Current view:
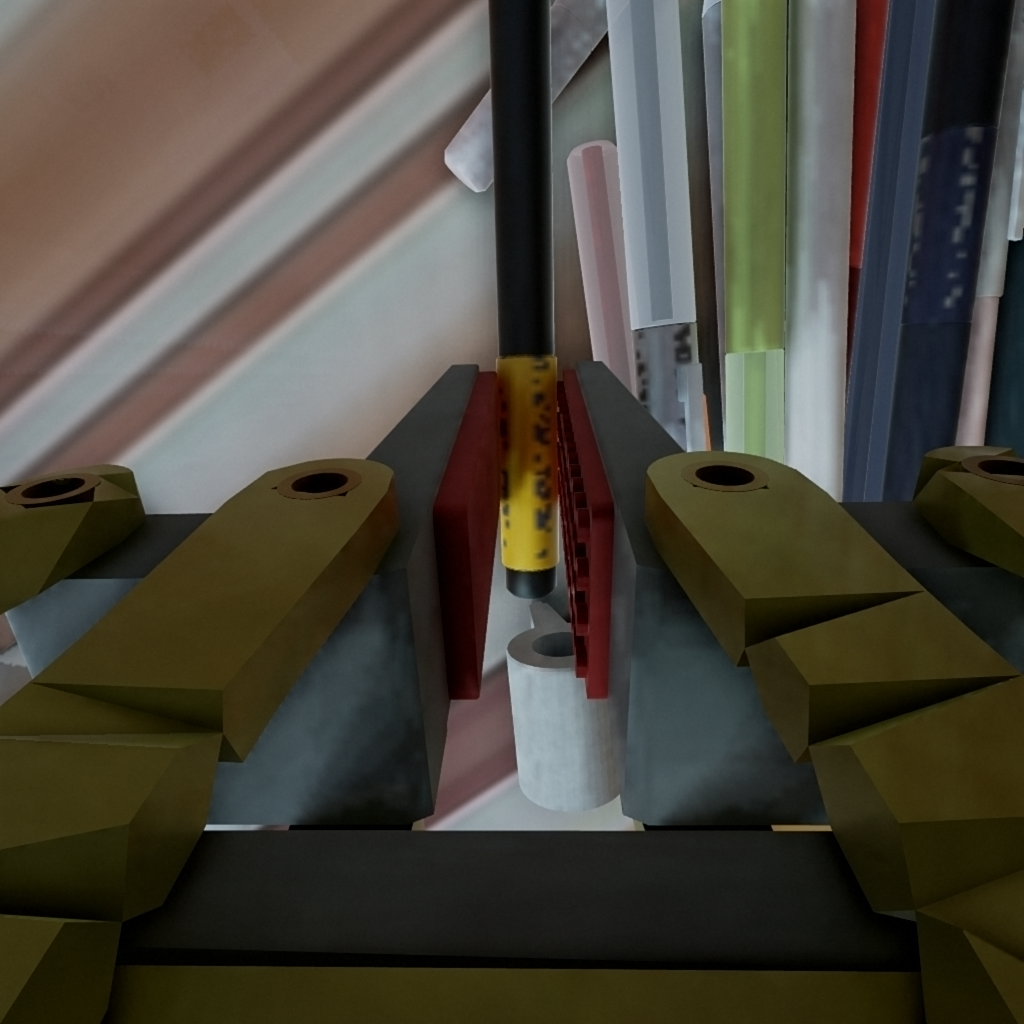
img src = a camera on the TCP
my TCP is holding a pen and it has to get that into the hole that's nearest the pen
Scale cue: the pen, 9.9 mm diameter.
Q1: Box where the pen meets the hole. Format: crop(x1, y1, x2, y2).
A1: crop(300, 310, 700, 710)
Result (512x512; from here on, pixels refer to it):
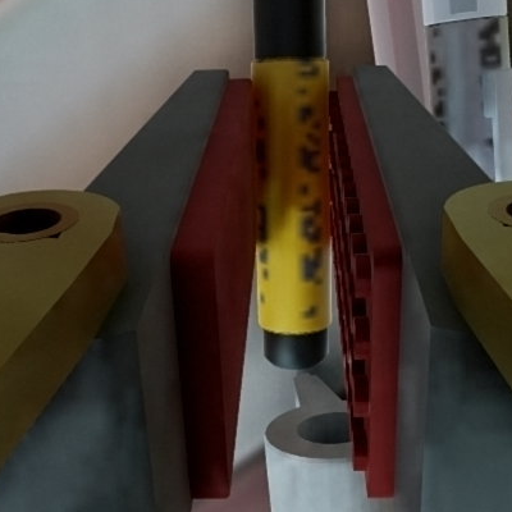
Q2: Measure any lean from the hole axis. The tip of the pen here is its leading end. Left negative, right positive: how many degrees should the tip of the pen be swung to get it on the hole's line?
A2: 4°
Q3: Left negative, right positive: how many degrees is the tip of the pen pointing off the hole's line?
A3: -4°
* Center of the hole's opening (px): x=335, y=427
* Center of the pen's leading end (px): x=295, y=361
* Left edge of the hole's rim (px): x=296, y=430
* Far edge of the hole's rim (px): x=333, y=412
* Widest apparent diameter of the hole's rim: 78 px
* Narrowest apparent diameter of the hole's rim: 32 px
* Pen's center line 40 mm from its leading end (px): x=289, y=64
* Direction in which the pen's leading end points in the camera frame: [0.03, 0.98, 0.21]
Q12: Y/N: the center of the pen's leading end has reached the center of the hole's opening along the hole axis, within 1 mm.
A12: No
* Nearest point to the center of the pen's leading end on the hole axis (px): x=329, y=360
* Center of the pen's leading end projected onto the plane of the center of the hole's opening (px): x=301, y=428
